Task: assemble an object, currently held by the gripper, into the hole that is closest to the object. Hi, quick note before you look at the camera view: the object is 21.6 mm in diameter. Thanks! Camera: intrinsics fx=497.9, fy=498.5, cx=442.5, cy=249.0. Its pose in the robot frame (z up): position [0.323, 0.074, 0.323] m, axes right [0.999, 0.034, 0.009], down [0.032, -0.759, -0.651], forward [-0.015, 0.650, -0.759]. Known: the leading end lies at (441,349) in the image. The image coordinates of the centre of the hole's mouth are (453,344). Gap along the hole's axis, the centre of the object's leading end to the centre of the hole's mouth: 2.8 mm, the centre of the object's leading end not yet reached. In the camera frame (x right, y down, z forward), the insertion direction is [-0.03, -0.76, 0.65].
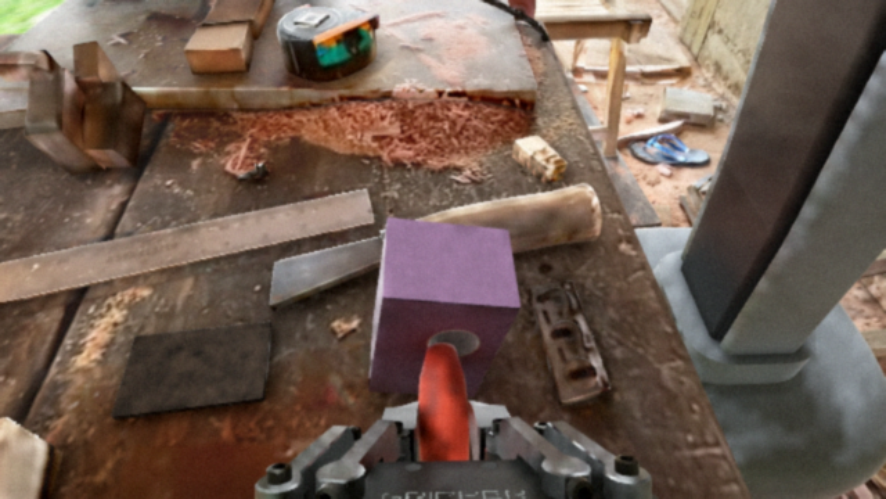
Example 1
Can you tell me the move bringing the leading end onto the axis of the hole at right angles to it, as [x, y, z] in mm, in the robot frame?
[5.9, 0.4, 0.2]
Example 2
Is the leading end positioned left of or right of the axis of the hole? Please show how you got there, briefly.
Leading end at (441,349), hole at (453,344)
Gap along the axis ≈ 2.8 mm
Pushed straight in, it lands at (441,344)
Its miss has a component of 12.2 px left
Scale that way ≈ 2.07 px/mm
Offset = 12.2 / 2.07 = 5.9 mm
So: left
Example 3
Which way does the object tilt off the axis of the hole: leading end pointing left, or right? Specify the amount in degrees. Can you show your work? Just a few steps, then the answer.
Leading end at (441,349)
30 mm back along its center line: (443,410)
If it were straight, that would be at (443,410)
The difference has a component of 0.2 px left
At about 2.27 px/mm, that's 0.2 / 2.27 = 0.1 mm
Its tail end leans asin(0.1 / 30) = 0° that way
So: 0°
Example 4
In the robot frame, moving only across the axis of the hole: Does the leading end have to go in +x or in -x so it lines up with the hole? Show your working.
Move right ≈ 5.9 mm, along [1.00, 0.07, 0.04]
Move away from the camera ≈ 0.0 mm, along [0.04, 0.00, -1.00]
x: 5.9 × 1.0 + 0.0 × 0.04 = 5.9 mm
So: +x
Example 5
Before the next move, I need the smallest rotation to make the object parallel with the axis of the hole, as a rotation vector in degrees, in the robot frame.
[0, 0, 0]
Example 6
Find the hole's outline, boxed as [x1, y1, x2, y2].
[427, 330, 478, 356]
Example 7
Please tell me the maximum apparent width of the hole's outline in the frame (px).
51 px
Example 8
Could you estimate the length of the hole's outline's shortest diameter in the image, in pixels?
26 px
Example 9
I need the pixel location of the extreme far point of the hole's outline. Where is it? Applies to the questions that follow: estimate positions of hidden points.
(453,356)
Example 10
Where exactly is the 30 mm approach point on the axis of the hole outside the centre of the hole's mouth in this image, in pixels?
(456,403)
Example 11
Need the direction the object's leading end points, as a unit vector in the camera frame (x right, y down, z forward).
[-0.03, -0.76, 0.65]
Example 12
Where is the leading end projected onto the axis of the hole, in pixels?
(453,349)
